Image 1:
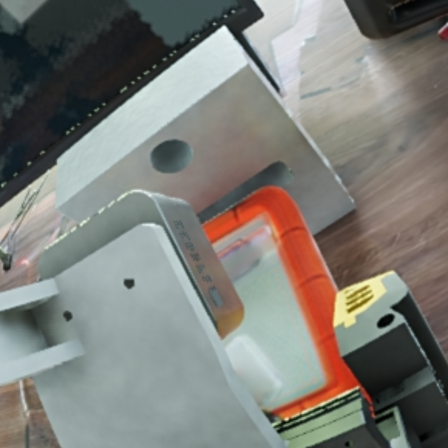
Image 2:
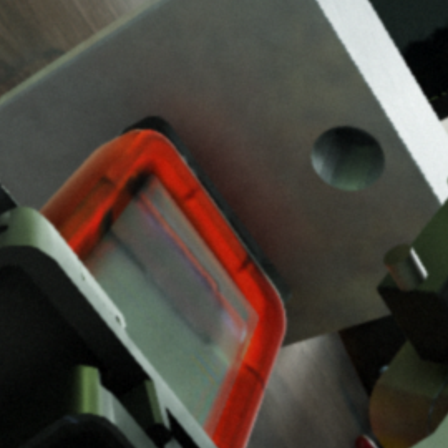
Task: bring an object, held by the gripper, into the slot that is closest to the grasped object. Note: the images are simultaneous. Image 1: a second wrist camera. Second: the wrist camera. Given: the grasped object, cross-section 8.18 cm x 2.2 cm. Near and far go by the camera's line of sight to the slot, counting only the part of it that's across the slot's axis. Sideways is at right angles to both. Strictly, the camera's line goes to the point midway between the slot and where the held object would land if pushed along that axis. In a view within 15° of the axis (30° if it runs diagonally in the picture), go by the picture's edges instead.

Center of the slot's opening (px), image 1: (231, 207)
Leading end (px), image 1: (222, 222)
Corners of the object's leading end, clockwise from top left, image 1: (165, 245), (265, 181), (281, 198), (185, 257)
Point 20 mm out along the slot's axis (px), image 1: (240, 232)
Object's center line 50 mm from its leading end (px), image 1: (247, 298)
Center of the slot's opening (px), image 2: (206, 220)
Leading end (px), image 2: (204, 226)
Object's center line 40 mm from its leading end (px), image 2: (155, 311)
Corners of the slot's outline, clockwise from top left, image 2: (109, 137), (159, 110), (298, 298), (247, 315)
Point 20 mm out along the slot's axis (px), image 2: (186, 256)
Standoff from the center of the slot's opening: 14.2 mm
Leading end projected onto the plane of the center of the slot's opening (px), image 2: (218, 201)
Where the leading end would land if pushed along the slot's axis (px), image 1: (216, 204)
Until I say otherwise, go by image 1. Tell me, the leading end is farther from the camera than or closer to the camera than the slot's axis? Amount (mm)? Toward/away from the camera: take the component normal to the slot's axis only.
Closer, 6.4 mm
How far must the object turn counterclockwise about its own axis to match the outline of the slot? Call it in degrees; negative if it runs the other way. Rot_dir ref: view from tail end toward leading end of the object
1
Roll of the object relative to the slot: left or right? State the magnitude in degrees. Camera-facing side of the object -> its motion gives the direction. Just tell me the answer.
Right, 1°
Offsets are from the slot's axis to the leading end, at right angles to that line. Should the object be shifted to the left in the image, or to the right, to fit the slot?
It should be shifted to the right.
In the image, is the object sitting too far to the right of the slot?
No
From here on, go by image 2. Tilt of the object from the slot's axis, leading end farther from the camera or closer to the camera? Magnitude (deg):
0°
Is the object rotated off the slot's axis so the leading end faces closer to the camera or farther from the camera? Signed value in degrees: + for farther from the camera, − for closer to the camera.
0
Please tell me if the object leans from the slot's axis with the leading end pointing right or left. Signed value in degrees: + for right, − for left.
0
